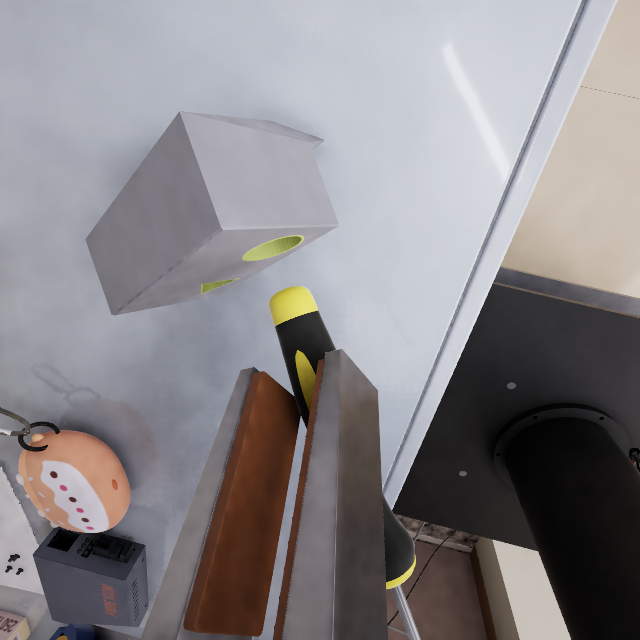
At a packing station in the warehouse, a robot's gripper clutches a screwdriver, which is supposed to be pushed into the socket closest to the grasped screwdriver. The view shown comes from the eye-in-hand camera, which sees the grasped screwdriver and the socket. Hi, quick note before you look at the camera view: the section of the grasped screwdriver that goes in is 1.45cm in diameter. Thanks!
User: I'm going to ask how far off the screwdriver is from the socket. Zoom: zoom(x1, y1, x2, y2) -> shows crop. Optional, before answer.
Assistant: zoom(180, 210, 350, 380)
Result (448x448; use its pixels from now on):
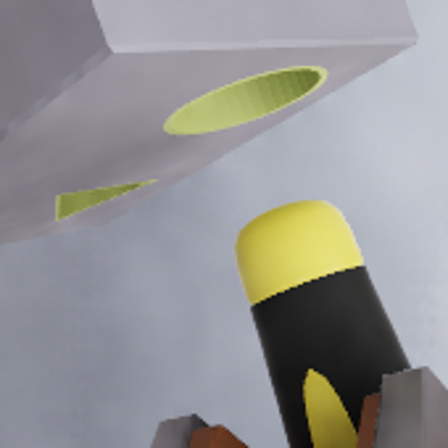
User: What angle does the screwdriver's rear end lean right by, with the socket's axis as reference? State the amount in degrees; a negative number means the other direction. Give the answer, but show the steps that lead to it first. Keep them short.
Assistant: Leading end at (279, 209)
20 mm back along its center line: (341, 378)
If it were straight, that would be at (340, 378)
The difference has a component of 1.5 px right
At about 9.08 px/mm, that's 1.5 / 9.08 = 0.2 mm
Its rear end leans asin(0.2 / 20) = 1° that way, so its leading end points left
=> 1
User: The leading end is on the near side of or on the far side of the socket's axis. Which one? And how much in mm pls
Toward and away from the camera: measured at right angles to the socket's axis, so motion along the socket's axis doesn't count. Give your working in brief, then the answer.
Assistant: Leading end at (279, 209), socket at (246, 102)
Gap along the axis ≈ 12.5 mm
Pushed straight in, it lands at (241, 104)
Its miss has a component of 0.2 px to the far side
Scale that way ≈ 2.15 px/mm
Offset = 0.2 / 2.15 = 0.1 mm
=> 0.1 mm to the far side
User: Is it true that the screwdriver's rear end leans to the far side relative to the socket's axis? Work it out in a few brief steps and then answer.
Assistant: If it were straight, the screwdriver would be seen about 83° from end-on
It's seen about 80° from end-on
Its rear end leans 83 - 80 = 3° to the near side, so its leading end points to the far side
=> No
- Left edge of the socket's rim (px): (171, 127)
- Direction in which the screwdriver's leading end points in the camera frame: [-0.35, -0.93, 0.07]
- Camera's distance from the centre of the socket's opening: 11.2 cm
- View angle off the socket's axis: 76 degrees
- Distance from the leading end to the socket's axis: 0.6 mm
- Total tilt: 3 degrees
